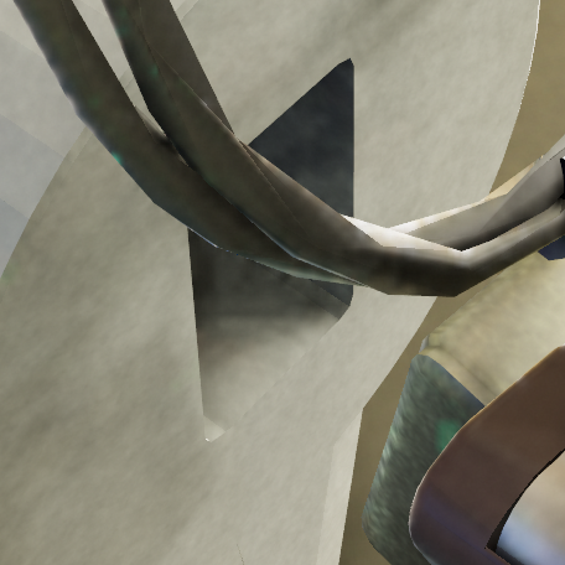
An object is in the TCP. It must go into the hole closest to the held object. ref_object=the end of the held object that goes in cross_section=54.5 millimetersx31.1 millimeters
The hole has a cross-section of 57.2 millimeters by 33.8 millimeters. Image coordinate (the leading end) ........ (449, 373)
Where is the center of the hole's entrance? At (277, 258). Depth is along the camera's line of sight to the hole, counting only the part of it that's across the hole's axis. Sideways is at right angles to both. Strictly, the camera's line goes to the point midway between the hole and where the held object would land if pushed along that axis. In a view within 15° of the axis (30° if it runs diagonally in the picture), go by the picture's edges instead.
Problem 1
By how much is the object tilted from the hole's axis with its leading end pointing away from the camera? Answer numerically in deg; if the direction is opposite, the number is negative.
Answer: -5

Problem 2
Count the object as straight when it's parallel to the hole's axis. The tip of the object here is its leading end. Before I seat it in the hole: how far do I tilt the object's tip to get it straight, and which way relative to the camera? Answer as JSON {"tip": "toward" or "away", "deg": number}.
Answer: {"tip": "away", "deg": 5}

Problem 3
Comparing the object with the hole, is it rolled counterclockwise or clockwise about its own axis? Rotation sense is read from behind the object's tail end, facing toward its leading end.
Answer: Clockwise

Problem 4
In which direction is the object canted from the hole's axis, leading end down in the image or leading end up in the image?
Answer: Up

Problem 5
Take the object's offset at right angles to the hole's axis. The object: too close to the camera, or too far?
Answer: Too far

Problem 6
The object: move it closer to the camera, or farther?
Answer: Closer
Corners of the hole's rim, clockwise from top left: (184, 199), (354, 50), (353, 307), (206, 450)
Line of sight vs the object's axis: 76 degrees
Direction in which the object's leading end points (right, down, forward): [-0.69, -0.59, 0.42]
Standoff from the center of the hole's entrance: 29 mm
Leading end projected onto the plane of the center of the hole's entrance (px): (285, 264)
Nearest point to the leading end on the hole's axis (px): (442, 369)
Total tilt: 9 degrees
